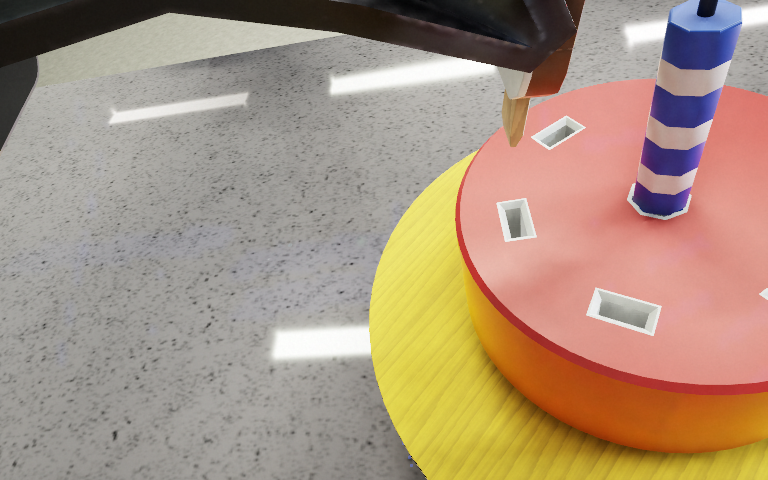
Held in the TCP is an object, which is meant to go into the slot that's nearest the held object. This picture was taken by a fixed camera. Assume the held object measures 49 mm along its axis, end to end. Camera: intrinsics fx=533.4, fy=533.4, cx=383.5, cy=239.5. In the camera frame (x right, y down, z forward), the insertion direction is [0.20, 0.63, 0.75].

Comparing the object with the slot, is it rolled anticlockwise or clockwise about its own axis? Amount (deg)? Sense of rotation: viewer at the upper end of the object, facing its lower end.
Anticlockwise, 3 deg

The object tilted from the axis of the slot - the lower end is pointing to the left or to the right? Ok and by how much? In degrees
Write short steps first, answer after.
Lower end at [509, 137]
10 mm back along its center line: [516, 101]
If it were straight, that would be at [508, 101]
The difference has a component of 7.4 px to the right
At about 4.79 px/mm, that's 7.4 / 4.79 = 1.5 mm
Its upper end leans asin(1.5 / 10) = 9° that way, so its lower end points to the left
Answer: Left, 9 deg

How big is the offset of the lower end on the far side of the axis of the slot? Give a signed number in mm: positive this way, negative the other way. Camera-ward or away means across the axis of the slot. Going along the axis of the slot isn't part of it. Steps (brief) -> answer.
Lower end at [509, 137], slot at [515, 219]
Gap along the axis ≈ 26.6 mm
Pushed straight in, it lands at [512, 213]
Its miss has a component of 5.7 px further from the camera
Scale that way ≈ 2.83 px/mm
Offset = 5.7 / 2.83 = 2.0 mm
Answer: 2.0

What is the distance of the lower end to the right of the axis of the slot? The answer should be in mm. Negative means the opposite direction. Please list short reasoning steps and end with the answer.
Lower end at [509, 137], slot at [515, 219]
Gap along the axis ≈ 26.6 mm
Pushed straight in, it lands at [512, 213]
Its miss has a component of 3.4 px to the left
Scale that way ≈ 3.87 px/mm
Offset = 3.4 / 3.87 = 0.9 mm
Answer: -0.9

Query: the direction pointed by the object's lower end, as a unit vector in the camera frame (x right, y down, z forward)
[0.05, 0.62, 0.78]

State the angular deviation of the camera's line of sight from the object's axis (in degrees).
50 deg
